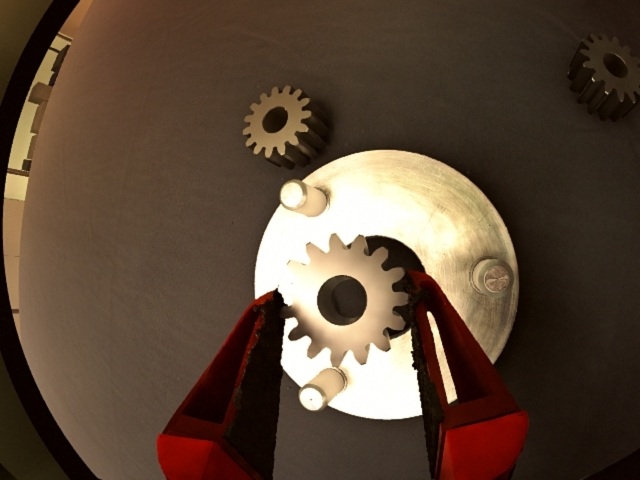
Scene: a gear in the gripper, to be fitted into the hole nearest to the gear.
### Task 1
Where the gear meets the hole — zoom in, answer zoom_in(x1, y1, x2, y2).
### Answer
zoom_in(290, 180, 480, 370)
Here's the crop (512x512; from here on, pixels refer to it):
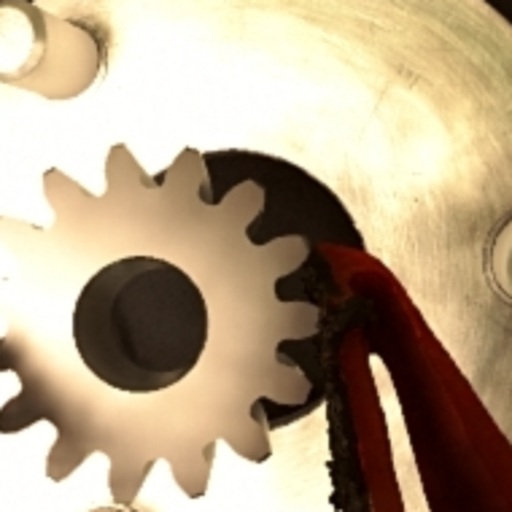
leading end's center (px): [162, 320]
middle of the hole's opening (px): [228, 294]
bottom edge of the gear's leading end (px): [159, 465]
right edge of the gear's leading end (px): [311, 323]
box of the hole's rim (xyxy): [95, 151, 371, 433]
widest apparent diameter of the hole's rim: 283 px
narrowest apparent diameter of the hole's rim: 273 px
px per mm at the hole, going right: 5.5
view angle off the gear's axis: 6°
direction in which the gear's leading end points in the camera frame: [0.20, 0.16, 0.97]
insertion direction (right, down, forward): [0.39, 0.06, 0.92]
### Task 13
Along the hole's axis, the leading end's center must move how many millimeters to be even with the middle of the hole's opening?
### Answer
Hard to tell from nearly end-on: roughly 18 to 34 mm. A side view would help.
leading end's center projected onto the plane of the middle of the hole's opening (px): [214, 300]
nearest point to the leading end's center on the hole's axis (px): [180, 312]
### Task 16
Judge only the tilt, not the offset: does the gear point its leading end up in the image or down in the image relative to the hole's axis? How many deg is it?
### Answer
down, 6°
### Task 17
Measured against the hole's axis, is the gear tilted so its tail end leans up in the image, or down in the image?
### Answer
up
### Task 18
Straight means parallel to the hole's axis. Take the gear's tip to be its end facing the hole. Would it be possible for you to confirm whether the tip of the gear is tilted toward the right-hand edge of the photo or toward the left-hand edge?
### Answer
It is tilted toward the left-hand edge.
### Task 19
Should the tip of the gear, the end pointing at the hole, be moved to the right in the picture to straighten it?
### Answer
Yes
